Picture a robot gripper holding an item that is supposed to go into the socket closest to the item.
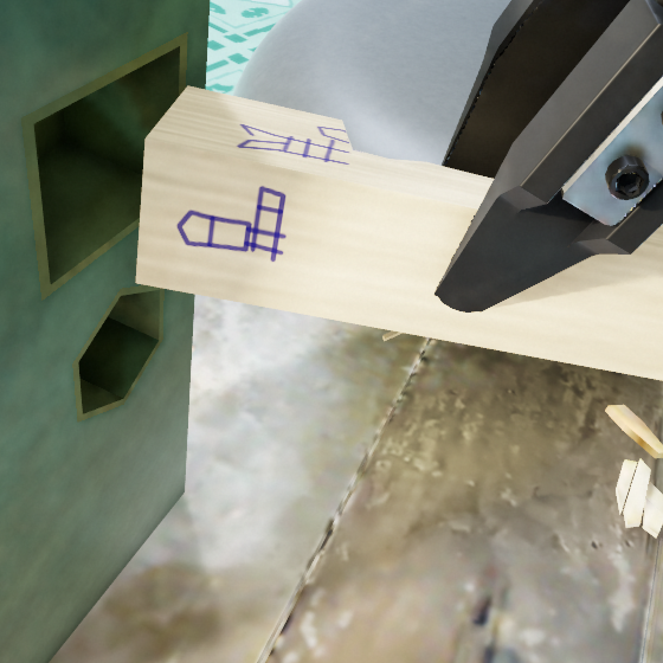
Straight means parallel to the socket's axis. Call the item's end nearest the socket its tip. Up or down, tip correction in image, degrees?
Up 12°
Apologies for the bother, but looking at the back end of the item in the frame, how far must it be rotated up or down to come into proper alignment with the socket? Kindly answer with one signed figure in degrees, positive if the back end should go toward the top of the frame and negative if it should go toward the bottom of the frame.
-12°
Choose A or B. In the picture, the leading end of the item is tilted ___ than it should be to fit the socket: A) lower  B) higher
A
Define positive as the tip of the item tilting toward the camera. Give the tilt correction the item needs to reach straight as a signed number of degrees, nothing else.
-17
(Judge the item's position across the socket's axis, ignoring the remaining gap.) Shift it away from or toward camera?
Toward
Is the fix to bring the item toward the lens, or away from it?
Toward the lens, 2.5 mm.
